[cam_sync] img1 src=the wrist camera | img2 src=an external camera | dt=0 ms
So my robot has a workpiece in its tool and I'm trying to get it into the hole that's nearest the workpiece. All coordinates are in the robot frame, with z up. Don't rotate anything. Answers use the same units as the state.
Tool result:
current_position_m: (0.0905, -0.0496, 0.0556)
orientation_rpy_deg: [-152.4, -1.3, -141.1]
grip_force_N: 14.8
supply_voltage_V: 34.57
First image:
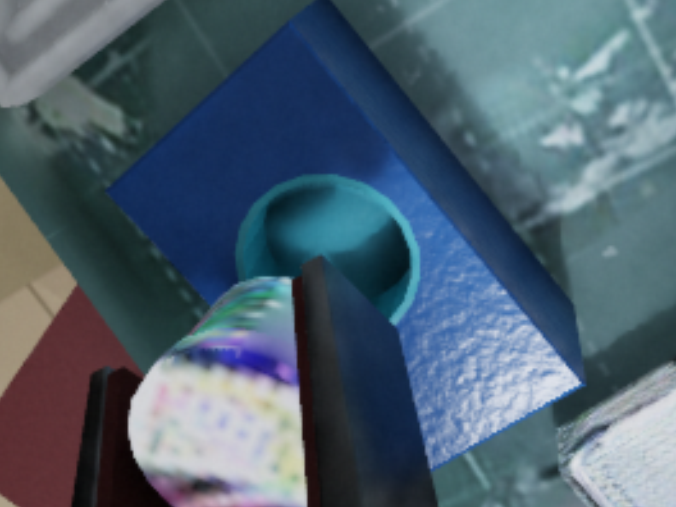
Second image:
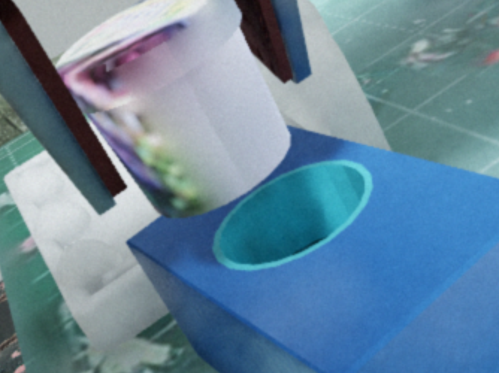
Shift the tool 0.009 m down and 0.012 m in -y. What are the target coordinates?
(0.0905, -0.0616, 0.0466)

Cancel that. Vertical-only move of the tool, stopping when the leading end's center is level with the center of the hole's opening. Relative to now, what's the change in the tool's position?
(0.0000, 0.0000, -0.0179)

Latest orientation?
[-152.4, -1.3, -141.1]
